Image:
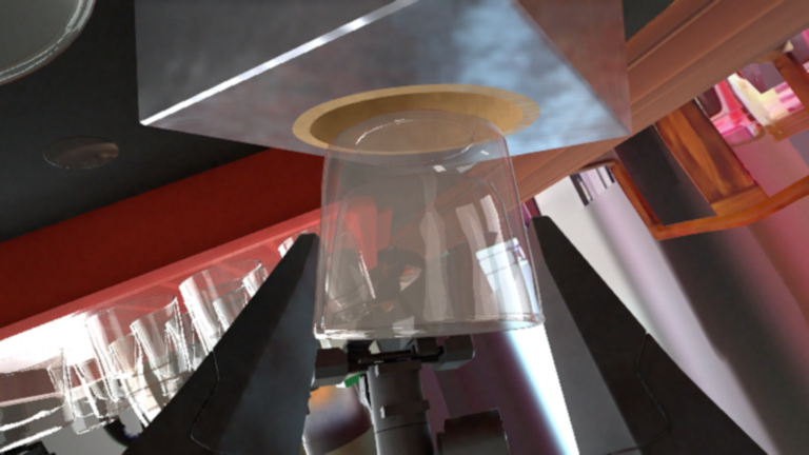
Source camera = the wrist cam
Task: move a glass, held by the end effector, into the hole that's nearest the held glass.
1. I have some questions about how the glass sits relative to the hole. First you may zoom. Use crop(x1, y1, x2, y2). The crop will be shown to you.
crop(180, 20, 560, 400)
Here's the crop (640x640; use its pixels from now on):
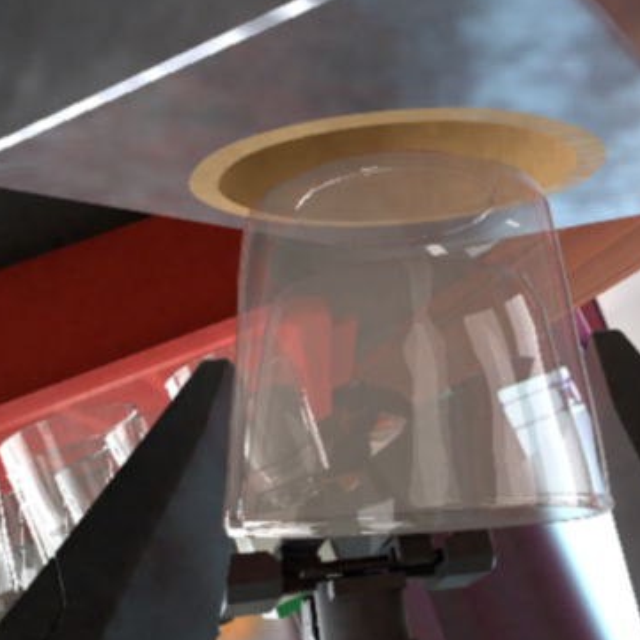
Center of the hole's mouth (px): (396, 183)
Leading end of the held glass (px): (398, 206)
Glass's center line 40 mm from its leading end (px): (412, 467)
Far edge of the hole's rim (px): (399, 220)
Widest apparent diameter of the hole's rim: 360 px
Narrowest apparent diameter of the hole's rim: 97 px
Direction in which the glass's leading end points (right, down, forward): [-0.04, -0.98, 0.19]
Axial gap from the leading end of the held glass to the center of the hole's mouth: 4 mm
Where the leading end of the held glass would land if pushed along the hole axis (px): (396, 179)

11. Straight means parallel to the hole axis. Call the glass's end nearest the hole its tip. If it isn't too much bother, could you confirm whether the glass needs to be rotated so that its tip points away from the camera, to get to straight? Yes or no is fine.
No

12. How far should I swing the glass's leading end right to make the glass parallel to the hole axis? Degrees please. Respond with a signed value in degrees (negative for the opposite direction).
0

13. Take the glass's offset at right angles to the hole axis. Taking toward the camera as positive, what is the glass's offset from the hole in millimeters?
3 mm

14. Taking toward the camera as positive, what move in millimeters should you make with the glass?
-3 mm
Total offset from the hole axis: 3 mm
